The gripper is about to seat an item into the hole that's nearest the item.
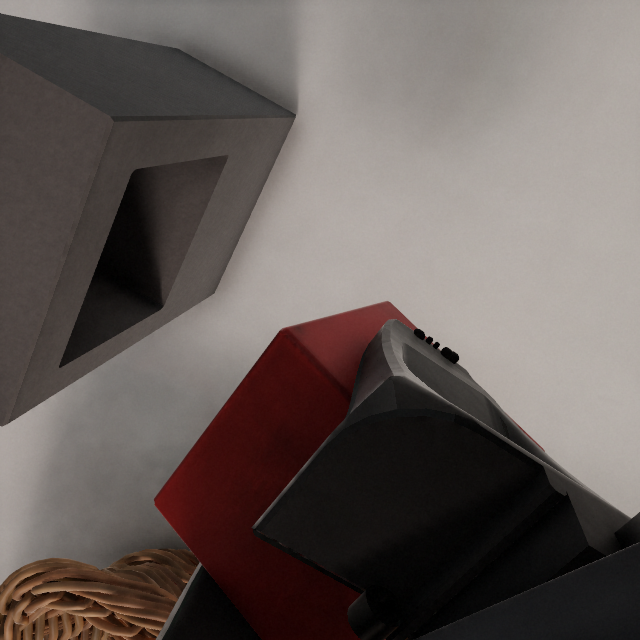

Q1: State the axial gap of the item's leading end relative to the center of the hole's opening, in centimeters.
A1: 4.71 cm

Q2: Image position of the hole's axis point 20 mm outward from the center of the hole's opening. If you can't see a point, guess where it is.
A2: (218, 292)

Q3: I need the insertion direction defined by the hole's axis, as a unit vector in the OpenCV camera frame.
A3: [-0.86, -0.50, 0.08]

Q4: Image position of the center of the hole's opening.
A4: (150, 252)

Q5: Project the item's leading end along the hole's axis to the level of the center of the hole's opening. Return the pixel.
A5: (100, 285)

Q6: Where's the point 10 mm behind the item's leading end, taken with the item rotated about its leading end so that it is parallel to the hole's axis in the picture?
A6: (317, 415)

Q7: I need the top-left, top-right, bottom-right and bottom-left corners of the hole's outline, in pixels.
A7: (132, 169), (229, 154), (163, 308), (57, 369)

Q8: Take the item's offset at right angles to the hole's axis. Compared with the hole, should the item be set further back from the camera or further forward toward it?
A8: Further back

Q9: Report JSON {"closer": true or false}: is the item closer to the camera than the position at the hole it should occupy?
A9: {"closer": true}

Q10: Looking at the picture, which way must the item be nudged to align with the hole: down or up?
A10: Up

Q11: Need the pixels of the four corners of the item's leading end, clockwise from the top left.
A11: (280, 325), (388, 298), (277, 434), (148, 502)

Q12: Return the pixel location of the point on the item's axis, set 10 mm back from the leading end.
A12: (309, 424)

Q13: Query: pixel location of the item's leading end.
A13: (278, 391)

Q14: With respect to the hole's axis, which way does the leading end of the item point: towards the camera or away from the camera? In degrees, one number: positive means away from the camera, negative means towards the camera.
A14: +10

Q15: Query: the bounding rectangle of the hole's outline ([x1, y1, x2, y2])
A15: [57, 154, 229, 369]
